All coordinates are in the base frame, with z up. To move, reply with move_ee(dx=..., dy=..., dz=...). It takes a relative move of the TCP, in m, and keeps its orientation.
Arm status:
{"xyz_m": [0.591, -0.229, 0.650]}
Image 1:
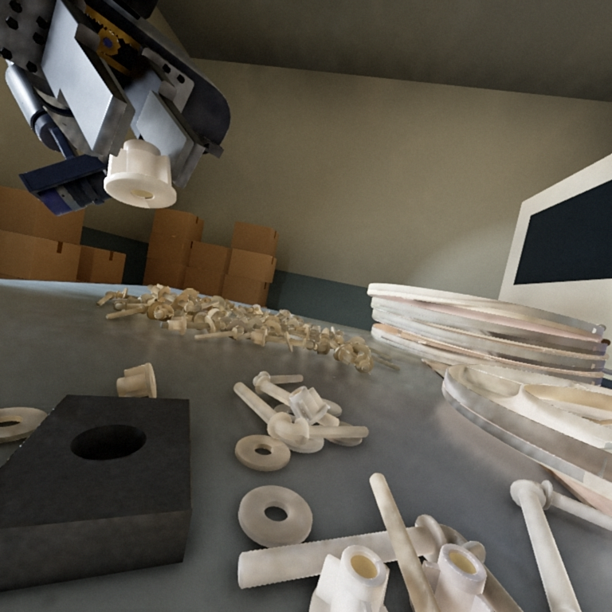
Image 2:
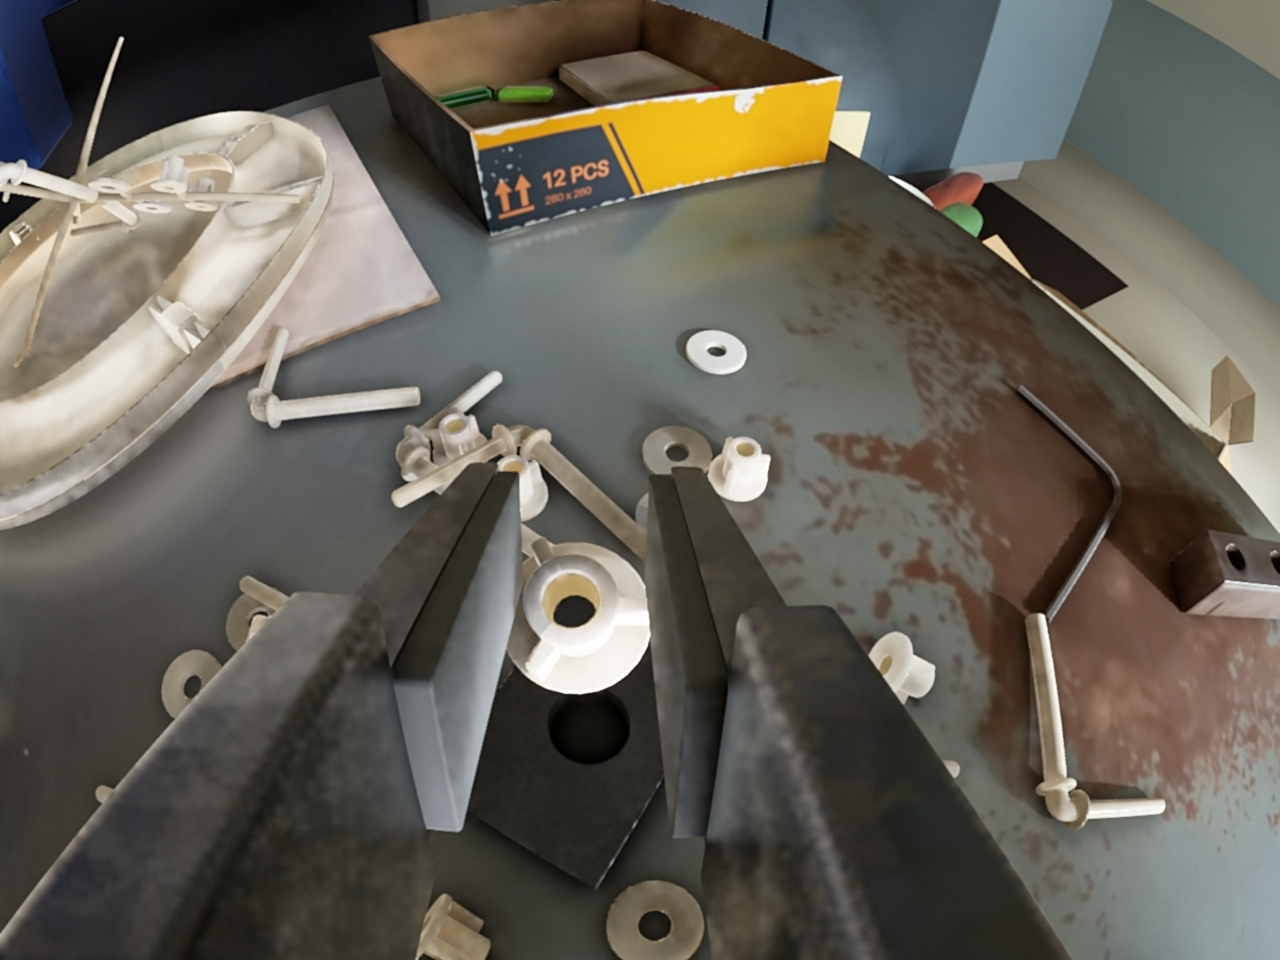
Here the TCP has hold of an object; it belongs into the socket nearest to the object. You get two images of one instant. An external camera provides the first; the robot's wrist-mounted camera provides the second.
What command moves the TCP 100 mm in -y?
move_ee(dx=0.000, dy=-0.100, dz=0.000)

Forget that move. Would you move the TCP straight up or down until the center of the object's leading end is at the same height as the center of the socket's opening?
move_ee(dx=0.000, dy=0.000, dz=-0.095)
